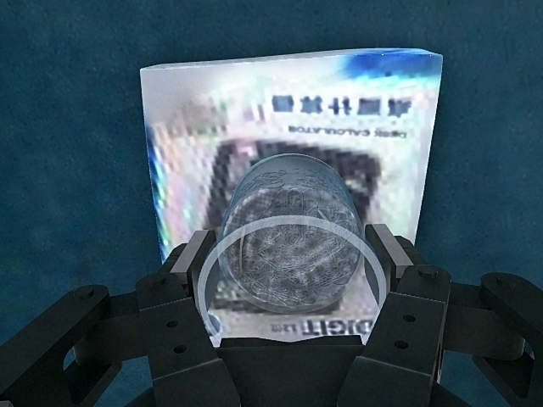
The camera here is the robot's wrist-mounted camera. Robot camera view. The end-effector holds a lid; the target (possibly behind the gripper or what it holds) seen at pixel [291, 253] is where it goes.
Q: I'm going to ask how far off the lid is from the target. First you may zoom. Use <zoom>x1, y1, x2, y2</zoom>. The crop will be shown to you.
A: <zoom>180, 140, 440, 400</zoom>
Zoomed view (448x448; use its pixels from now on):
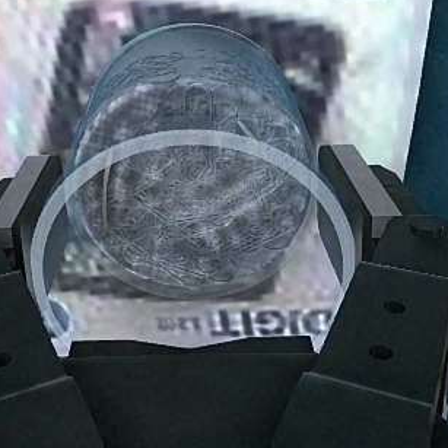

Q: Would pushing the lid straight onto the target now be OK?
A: Yes. It's lined up and straight, so guide it straight on.
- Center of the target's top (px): (191, 195)
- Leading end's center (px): (191, 255)
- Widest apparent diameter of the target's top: 260 px
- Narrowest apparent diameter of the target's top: 227 px
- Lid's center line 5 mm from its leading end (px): (191, 271)
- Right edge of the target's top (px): (323, 194)
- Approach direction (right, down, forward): [0.04, -0.38, 0.92]
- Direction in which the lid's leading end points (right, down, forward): [0.03, -0.41, 0.91]
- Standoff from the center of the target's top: 23.7 mm
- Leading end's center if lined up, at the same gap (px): (192, 256)
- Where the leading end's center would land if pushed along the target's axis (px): (190, 194)
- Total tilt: 2°
